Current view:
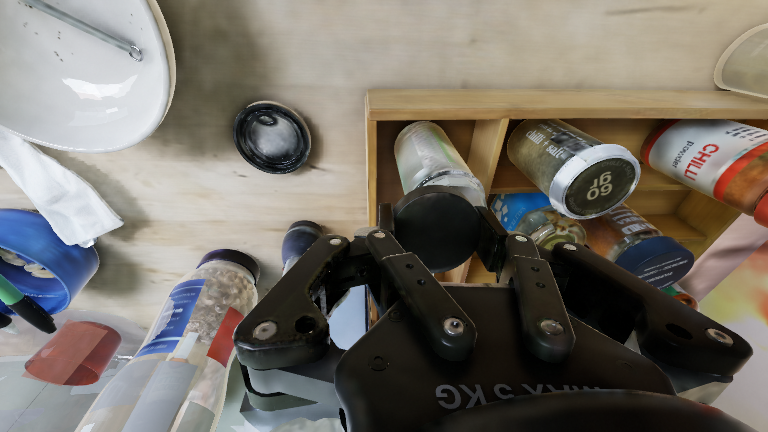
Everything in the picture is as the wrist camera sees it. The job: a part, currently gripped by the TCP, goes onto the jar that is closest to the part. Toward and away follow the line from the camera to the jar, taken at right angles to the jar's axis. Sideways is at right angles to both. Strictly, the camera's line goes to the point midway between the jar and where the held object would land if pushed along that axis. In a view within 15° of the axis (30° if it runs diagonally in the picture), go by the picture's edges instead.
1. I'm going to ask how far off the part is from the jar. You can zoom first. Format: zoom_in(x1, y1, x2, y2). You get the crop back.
zoom_in(310, 90, 520, 300)
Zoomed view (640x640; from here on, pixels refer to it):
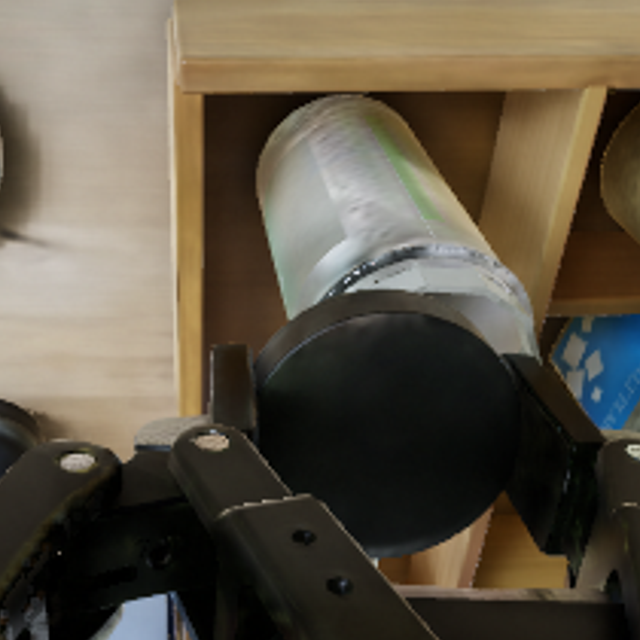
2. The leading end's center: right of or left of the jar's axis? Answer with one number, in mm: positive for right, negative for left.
-12.1
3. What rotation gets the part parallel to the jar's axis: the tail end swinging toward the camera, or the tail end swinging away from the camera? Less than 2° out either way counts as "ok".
Away
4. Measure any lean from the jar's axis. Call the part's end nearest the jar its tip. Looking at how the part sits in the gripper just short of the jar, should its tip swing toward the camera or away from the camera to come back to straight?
Its tip should swing 12° toward the camera.
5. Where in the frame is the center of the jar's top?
(428, 382)
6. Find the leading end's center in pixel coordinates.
(371, 414)
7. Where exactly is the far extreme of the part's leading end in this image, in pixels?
(415, 515)
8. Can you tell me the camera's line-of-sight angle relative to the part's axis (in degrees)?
29°
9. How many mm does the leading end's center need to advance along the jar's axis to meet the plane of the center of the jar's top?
6.0 mm
